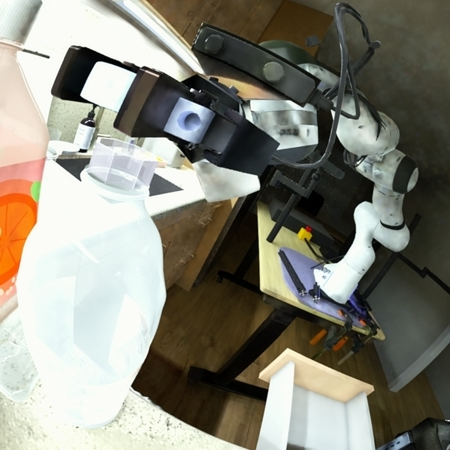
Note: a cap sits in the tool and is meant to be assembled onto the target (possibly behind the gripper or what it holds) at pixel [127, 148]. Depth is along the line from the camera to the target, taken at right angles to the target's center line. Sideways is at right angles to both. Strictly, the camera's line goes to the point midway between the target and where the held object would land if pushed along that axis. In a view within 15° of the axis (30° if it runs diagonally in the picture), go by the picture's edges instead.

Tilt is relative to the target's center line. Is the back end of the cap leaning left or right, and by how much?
Right, 3°
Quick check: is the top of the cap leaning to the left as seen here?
No.
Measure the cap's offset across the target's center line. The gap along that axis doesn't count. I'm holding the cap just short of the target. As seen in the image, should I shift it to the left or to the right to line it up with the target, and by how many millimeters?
To the right, 10 mm
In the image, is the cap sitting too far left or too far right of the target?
Left
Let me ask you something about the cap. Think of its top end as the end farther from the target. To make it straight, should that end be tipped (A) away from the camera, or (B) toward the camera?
A
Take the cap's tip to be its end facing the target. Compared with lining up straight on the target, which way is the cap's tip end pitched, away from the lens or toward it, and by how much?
Away from the lens, 2°
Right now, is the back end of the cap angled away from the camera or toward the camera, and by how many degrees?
Toward the camera, 2 degrees
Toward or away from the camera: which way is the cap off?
Away from the camera
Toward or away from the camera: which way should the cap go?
Toward the camera
